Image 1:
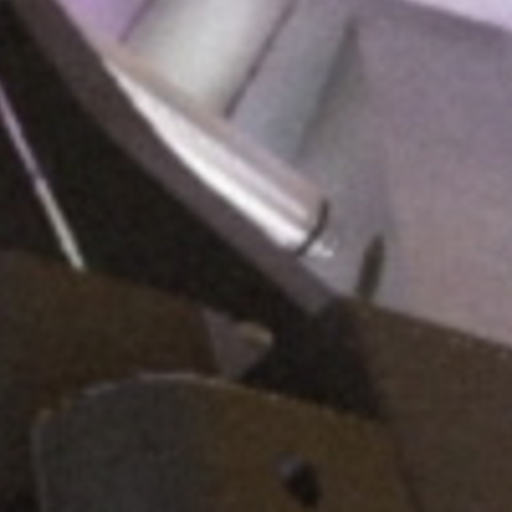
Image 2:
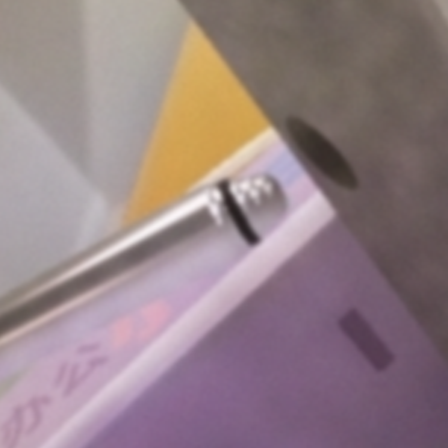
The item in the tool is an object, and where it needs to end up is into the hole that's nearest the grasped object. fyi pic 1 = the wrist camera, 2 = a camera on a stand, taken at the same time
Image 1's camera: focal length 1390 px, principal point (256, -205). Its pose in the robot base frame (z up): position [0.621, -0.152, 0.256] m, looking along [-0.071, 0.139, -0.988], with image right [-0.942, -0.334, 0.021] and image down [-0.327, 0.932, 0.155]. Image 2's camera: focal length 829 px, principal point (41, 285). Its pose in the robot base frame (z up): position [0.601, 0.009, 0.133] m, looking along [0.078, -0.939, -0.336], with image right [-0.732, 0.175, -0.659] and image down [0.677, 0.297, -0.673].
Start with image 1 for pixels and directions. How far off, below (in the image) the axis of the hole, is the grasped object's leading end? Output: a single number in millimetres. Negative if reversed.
-2.1
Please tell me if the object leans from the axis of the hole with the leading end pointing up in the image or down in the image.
Down
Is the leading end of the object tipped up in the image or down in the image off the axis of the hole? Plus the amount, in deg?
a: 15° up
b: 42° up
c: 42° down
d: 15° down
d
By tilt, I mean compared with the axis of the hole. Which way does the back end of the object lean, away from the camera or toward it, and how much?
Toward the camera, 15 degrees.
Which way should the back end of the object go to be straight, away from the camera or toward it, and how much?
Away from the camera, 15 degrees.
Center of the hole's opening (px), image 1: (368, 277)
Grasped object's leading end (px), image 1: (334, 247)
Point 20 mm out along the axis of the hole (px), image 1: (219, 228)
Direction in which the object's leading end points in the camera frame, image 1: [0.76, 0.60, 0.23]
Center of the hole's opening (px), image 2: (321, 153)
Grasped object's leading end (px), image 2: (281, 189)
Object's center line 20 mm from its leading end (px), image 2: (129, 270)
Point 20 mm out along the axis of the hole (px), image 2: (185, 277)
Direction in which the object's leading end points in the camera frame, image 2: [0.82, -0.45, -0.35]
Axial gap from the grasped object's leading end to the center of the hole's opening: 5.3 mm
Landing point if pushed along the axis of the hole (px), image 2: (316, 156)
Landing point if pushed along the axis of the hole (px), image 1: (373, 260)
